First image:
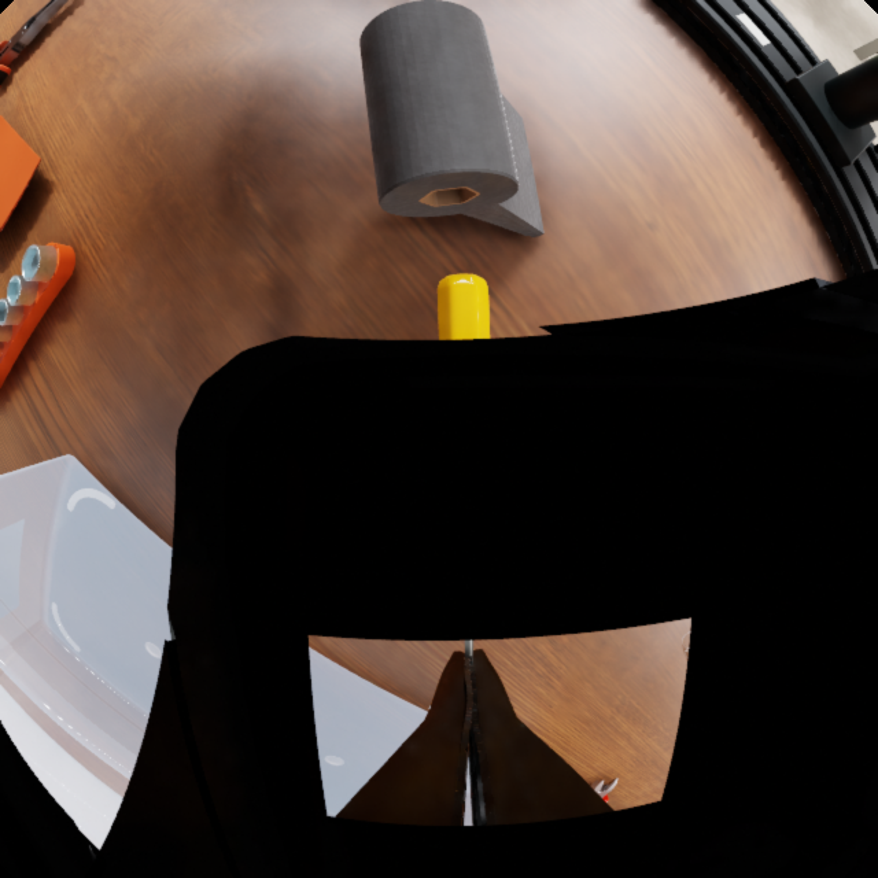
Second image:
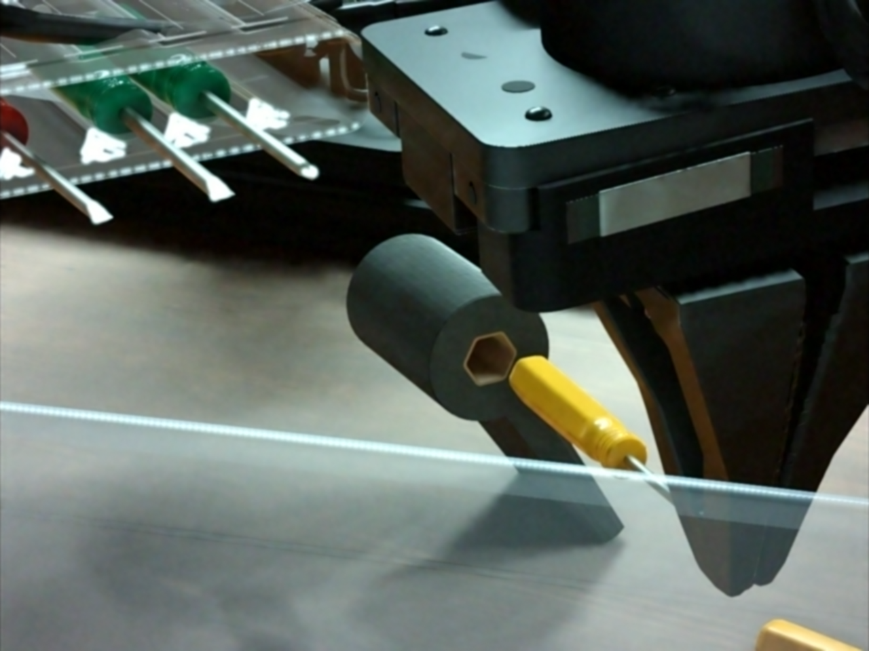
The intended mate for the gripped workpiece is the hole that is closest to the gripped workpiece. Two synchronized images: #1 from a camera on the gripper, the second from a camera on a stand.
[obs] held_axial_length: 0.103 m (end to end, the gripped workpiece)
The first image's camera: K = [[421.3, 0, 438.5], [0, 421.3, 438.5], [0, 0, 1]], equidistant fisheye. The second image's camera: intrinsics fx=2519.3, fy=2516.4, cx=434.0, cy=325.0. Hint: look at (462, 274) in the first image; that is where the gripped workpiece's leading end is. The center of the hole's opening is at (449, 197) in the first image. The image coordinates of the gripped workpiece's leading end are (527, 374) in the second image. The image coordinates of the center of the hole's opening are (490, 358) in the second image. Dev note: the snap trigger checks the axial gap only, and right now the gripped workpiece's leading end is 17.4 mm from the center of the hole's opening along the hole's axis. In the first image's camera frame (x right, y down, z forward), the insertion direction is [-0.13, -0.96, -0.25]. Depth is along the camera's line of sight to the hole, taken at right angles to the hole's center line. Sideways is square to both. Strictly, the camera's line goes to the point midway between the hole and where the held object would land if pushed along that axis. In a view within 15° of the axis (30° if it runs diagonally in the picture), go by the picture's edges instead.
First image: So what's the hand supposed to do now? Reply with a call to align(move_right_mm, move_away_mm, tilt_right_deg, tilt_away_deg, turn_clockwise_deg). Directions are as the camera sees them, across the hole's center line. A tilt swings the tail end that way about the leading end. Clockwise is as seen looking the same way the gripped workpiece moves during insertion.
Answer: align(-0.3, 2.6, 6, 3, 0)
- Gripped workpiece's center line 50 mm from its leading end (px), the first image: (468, 517)
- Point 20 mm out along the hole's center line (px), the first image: (462, 288)
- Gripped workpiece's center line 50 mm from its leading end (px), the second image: (623, 454)
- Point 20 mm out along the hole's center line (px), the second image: (533, 390)
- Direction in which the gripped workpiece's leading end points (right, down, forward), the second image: [-0.33, -0.29, 0.90]
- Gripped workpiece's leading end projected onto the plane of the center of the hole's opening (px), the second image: (490, 347)
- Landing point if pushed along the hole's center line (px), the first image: (450, 193)
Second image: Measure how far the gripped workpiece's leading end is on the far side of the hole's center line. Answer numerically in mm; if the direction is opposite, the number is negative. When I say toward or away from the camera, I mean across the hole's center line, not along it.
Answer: -1.7
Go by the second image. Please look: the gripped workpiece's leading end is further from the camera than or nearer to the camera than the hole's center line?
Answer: Nearer
